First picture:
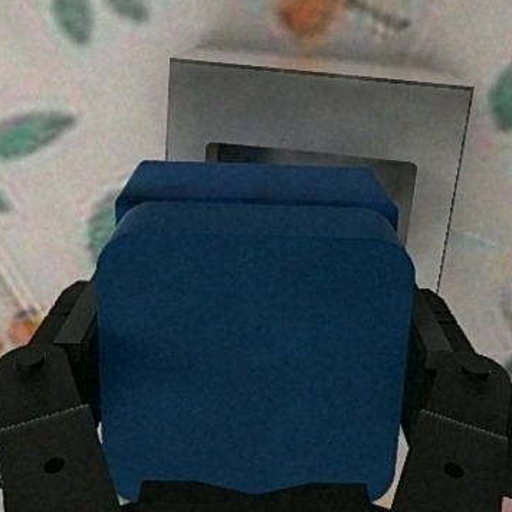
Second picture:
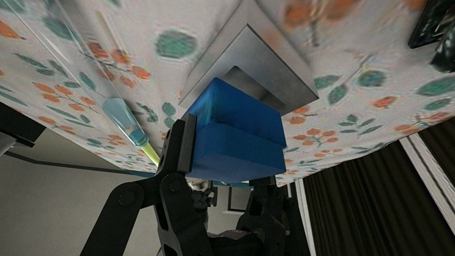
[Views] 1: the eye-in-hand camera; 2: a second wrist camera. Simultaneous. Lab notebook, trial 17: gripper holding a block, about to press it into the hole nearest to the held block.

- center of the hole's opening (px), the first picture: x=301, y=248
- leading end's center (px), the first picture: x=253, y=268
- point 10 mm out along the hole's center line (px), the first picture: x=301, y=262
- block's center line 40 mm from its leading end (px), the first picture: x=251, y=353
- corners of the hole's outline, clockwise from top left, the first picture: x=206, y=140, x=419, y=162, x=390, y=349, x=194, y=327
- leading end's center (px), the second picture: x=227, y=115
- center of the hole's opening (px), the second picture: x=238, y=105
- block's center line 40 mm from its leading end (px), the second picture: x=226, y=161
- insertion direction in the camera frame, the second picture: [0.08, -0.85, 0.52]
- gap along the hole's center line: 0.0213 m
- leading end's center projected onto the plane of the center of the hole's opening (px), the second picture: x=229, y=97
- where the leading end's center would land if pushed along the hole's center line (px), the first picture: x=259, y=238
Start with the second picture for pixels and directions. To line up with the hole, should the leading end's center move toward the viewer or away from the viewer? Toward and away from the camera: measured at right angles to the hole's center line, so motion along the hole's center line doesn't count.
away
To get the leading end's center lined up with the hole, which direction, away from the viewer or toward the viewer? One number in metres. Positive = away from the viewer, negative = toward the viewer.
0.0102
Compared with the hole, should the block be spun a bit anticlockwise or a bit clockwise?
clockwise
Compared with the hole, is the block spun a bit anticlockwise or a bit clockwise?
anticlockwise
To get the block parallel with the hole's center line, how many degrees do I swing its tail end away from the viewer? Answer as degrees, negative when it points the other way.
-2
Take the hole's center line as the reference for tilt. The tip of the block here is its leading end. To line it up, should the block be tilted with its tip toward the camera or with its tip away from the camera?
Tilt it 2° with its tip away from the camera.
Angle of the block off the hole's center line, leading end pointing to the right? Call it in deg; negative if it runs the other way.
-4
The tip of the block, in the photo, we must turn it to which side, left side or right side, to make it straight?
right
